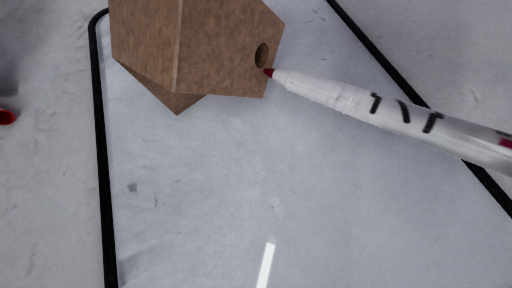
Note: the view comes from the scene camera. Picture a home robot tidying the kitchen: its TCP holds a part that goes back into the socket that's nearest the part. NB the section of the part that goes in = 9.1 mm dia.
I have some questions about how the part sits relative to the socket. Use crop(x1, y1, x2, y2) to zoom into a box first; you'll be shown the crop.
crop(240, 20, 360, 140)
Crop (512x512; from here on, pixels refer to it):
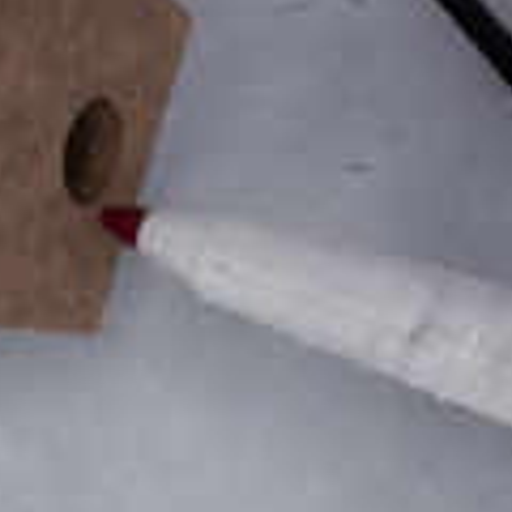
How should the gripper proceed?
Shift the part 5.3 mm toward the top of the picture and 3.1 mm to the near side. Then slide it straight in.
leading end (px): (102, 215)
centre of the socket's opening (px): (93, 153)
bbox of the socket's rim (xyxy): [62, 97, 122, 205]
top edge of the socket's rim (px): (107, 98)
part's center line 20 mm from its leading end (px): (269, 273)
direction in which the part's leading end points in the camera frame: [-0.76, -0.47, 0.44]
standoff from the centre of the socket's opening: 0.8 mm
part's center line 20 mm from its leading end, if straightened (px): (271, 271)
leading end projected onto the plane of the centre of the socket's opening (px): (95, 213)
